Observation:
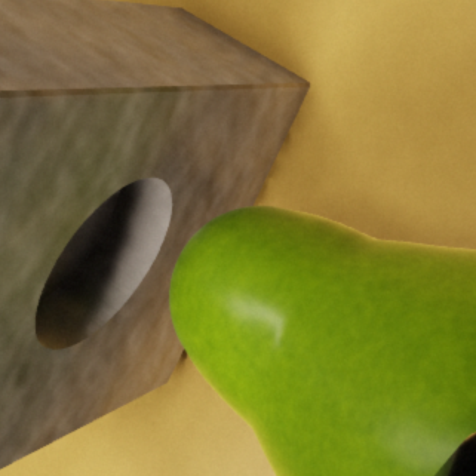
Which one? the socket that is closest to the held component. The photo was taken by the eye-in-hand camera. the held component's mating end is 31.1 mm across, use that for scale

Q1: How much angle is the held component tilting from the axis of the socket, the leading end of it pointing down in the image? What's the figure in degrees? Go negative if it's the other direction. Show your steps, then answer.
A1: Leading end at [193, 250]
50 mm back along its center line: [435, 413]
If it were straight, that would be at [437, 411]
The difference has a component of 2.8 px down in the image
At about 6.27 px/mm, that's 2.8 / 6.27 = 0.4 mm
Its back end leans asin(0.4 / 50) = 0° that way
Final answer: 0
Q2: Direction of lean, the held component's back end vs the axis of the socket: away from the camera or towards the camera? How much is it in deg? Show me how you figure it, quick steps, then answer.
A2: If it were straight, the held component would be seen about 69° from end-on
It's seen about 69° from end-on
Its back end leans 69 - 69 = 0°
Final answer: 0 deg
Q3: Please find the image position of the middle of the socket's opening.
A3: [107, 264]
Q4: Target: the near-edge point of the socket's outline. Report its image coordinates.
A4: [68, 241]
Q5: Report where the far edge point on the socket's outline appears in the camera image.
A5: [140, 283]
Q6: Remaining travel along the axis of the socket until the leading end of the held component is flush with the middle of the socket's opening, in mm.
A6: 12.5 mm
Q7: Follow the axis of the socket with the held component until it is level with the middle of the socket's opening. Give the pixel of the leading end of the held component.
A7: [138, 214]
